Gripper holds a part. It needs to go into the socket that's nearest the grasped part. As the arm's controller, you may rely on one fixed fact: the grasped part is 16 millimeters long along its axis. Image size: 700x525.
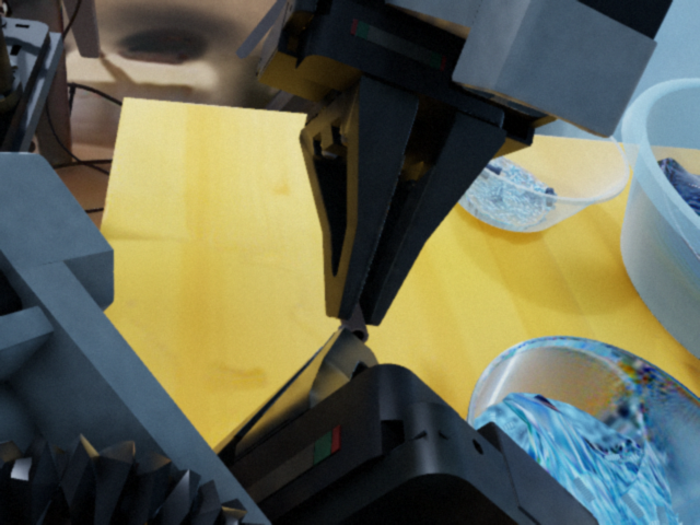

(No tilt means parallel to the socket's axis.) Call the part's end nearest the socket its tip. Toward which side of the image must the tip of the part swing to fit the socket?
Left
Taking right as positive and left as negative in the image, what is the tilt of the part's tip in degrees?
10.3°
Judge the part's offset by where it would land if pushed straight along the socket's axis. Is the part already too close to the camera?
Yes
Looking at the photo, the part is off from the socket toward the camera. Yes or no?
Yes
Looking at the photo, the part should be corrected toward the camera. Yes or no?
No
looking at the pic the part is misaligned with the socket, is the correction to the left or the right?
to the right
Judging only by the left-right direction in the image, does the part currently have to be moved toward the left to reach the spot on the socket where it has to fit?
No
